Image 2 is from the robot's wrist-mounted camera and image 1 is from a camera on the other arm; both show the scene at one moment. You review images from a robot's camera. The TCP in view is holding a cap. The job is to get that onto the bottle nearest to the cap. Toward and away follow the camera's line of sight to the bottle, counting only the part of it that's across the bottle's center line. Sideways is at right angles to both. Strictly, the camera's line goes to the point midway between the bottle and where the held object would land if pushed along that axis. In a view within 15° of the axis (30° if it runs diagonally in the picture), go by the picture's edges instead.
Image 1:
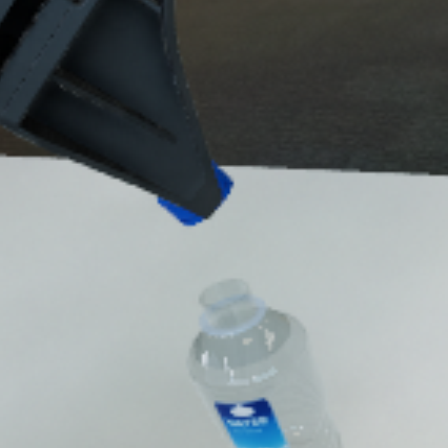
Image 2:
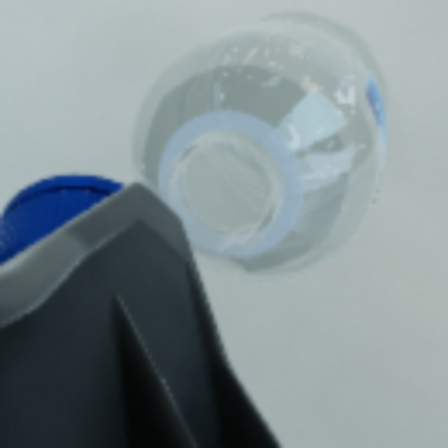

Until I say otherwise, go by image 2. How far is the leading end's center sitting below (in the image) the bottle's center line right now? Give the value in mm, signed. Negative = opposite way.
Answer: -2.7
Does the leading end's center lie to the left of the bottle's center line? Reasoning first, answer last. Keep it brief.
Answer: Leading end at x=85, y=246, bottle at x=216, y=199
Gap along the axis ≈ 42.3 mm
Pushed straight on, it lands at x=156, y=181
Its miss has a component of 59.8 px to the left
Scale that way ≈ 4.69 px/mm
Offset = 59.8 / 4.69 = 12.8 mm
Answer: yes
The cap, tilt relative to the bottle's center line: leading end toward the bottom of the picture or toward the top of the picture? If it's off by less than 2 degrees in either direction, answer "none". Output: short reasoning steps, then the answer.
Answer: Leading end at x=85, y=246
10 mm back along its center line: x=76, y=291
If it were straight, that would be at x=63, y=266
The difference has a component of 26.2 px toward the bottom of the picture
At about 6.36 px/mm, that's 26.2 / 6.36 = 4.1 mm
Its back end leans asin(4.1 / 10) = 24° that way, so its leading end points toward the top of the picture
Answer: up
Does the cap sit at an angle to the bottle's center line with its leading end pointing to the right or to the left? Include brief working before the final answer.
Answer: Leading end at x=85, y=246
10 mm back along its center line: x=76, y=291
If it were straight, that would be at x=63, y=266
The difference has a component of 10.9 px to the right
At about 6.02 px/mm, that's 10.9 / 6.02 = 1.8 mm
Its back end leans asin(1.8 / 10) = 10° that way, so its leading end points to the left
Answer: left
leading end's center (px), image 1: x=207, y=201
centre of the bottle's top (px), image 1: x=224, y=293
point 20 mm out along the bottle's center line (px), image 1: x=209, y=258
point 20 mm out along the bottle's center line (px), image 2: x=192, y=229
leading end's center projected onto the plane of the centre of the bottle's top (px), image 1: x=238, y=278
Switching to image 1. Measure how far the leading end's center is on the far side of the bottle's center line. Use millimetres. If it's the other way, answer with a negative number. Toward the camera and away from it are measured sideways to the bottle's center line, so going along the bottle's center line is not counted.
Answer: 9.6
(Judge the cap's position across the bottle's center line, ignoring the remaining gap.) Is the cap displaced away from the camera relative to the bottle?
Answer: Yes
